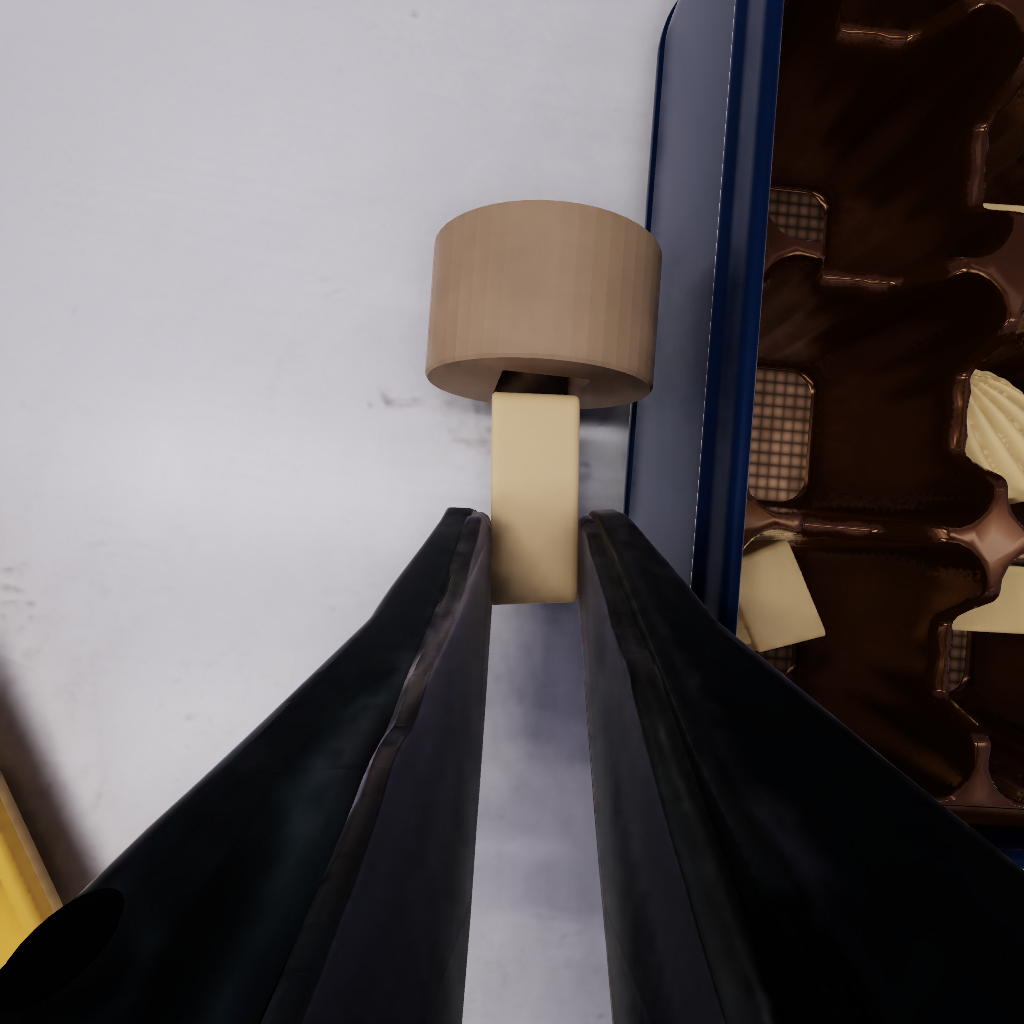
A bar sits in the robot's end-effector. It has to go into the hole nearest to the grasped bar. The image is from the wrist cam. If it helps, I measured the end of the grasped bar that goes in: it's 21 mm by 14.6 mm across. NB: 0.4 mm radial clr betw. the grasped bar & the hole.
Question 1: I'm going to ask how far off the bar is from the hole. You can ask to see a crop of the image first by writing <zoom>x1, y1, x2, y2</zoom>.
<zoom>380, 350, 700, 670</zoom>
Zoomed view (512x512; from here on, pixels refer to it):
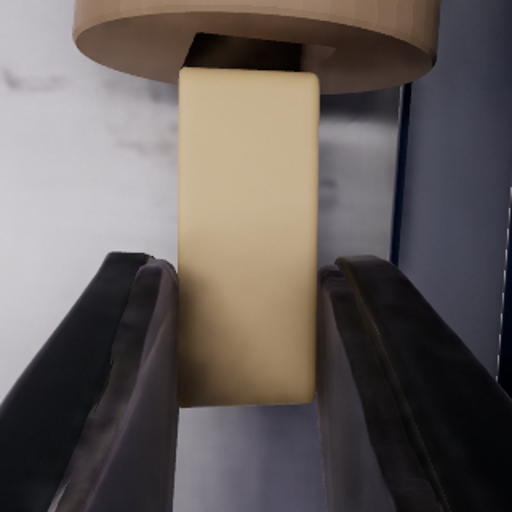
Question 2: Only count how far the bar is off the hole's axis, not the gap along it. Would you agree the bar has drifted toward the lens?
Yes
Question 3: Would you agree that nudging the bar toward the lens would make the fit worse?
Yes
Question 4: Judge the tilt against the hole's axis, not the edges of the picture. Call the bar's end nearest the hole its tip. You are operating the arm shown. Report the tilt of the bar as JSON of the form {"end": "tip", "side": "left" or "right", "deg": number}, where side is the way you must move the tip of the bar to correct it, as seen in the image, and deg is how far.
{"end": "tip", "side": "right", "deg": 4}
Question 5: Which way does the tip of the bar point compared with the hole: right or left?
Left
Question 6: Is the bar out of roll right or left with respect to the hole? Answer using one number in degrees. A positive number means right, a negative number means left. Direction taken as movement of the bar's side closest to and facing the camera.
-10
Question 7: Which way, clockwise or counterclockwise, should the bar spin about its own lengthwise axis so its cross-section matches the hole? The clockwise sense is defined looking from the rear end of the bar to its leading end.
clockwise
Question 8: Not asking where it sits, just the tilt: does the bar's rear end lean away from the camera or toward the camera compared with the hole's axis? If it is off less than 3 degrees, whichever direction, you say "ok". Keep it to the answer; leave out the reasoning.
ok
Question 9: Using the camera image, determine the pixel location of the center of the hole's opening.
(252, 60)
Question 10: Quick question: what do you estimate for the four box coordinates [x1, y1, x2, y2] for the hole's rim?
[180, 32, 335, 80]
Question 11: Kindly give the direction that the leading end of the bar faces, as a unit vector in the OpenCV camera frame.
[0.00, -1.00, -0.03]
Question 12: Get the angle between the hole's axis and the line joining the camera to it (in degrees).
78 degrees
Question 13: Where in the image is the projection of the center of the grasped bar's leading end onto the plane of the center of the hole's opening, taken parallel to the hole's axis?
(253, 53)
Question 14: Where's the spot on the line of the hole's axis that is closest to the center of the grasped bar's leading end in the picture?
(250, 86)
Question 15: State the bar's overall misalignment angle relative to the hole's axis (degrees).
4 degrees
